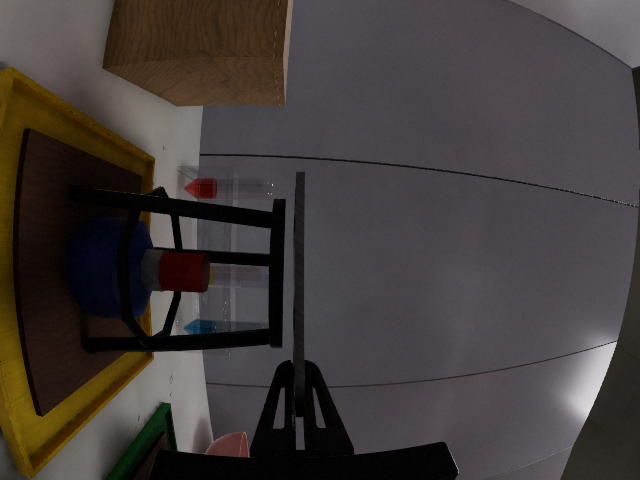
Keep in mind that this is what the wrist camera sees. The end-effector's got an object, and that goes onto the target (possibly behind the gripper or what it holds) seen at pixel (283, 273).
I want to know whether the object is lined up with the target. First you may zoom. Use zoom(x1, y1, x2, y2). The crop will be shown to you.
zoom(80, 50, 450, 420)
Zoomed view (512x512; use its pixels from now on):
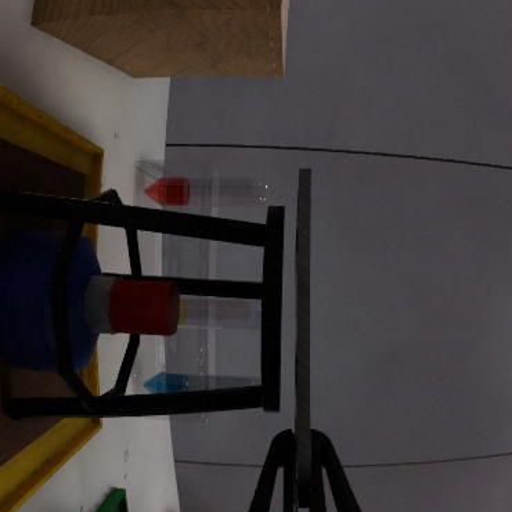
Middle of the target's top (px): (281, 308)
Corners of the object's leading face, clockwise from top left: (299, 168), (298, 508), (294, 443), (295, 246)
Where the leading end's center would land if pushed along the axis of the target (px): (281, 340)

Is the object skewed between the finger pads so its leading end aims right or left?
Left

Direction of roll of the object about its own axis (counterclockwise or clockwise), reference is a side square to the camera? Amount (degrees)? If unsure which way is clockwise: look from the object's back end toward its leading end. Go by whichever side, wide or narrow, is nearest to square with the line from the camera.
1.9° clockwise

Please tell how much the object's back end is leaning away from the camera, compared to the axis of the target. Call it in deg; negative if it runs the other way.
-1.2

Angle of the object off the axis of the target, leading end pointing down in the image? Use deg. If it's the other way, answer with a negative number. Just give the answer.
+0.8

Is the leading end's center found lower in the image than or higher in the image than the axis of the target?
Lower

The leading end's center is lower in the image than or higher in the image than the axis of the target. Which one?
Lower
